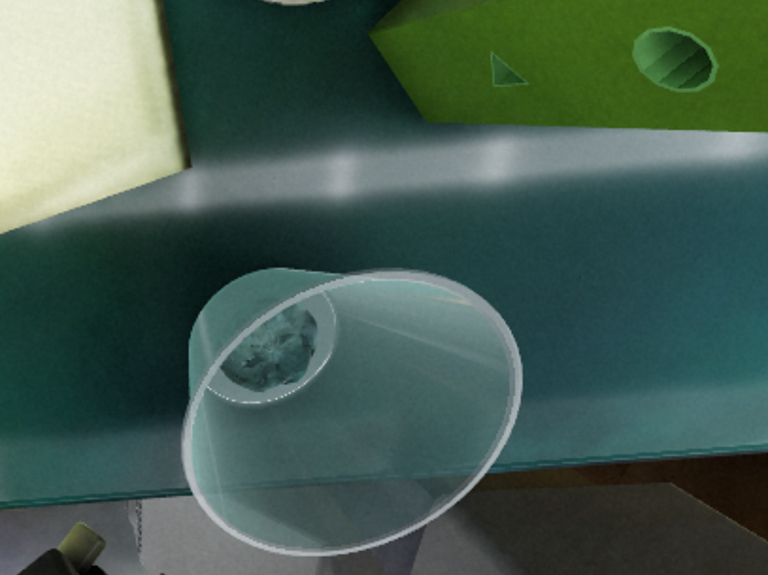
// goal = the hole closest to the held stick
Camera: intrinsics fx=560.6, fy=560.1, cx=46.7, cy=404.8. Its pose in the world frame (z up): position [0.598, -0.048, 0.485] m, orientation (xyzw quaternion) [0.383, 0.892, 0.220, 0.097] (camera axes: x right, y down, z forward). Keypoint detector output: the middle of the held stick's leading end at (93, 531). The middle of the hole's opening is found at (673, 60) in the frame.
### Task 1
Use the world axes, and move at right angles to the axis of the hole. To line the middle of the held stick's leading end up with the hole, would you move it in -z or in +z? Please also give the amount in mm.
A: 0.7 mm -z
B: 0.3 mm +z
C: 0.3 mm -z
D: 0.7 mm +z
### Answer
A

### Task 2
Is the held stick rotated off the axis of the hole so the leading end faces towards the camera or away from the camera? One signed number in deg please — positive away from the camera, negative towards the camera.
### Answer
27.5

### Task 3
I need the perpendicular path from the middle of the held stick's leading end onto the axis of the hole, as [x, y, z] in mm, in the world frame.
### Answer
[0.0, -1.4, -0.7]

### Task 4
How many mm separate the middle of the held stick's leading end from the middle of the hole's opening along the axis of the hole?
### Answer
123.6 mm

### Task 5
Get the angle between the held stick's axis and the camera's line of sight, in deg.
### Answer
87.3°

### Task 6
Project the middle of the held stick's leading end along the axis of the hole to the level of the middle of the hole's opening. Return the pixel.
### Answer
(681, 67)

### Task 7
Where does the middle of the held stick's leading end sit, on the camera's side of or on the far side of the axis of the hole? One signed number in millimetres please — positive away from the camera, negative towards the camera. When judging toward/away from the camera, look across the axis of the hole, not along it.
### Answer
0.2

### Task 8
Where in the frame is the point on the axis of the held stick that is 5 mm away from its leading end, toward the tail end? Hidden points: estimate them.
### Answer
(80, 549)
